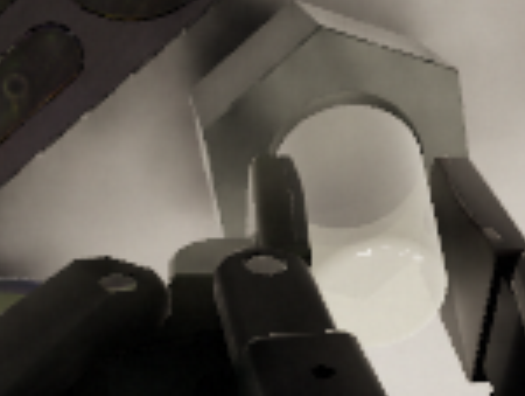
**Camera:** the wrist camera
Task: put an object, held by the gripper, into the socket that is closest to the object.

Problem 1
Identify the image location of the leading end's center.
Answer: [347, 169]
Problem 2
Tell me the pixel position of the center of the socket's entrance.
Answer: [345, 171]
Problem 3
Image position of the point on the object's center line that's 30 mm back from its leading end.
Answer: [371, 276]
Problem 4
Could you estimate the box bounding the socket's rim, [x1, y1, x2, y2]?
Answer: [263, 91, 423, 246]
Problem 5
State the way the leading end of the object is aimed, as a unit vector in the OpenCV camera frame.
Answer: [0.02, -0.42, 0.91]
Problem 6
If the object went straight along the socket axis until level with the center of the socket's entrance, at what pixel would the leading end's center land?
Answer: [339, 158]
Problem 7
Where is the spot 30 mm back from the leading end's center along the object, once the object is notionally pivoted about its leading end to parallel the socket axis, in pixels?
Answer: [394, 235]
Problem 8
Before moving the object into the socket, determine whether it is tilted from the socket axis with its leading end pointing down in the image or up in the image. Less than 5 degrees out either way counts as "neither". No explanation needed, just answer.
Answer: Up
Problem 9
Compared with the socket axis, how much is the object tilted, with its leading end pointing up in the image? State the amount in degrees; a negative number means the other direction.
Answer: 14
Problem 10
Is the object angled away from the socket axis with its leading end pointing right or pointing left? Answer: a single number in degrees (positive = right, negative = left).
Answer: 5
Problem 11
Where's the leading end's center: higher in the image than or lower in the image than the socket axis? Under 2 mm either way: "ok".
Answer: Higher
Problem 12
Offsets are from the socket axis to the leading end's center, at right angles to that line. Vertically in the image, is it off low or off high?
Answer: High
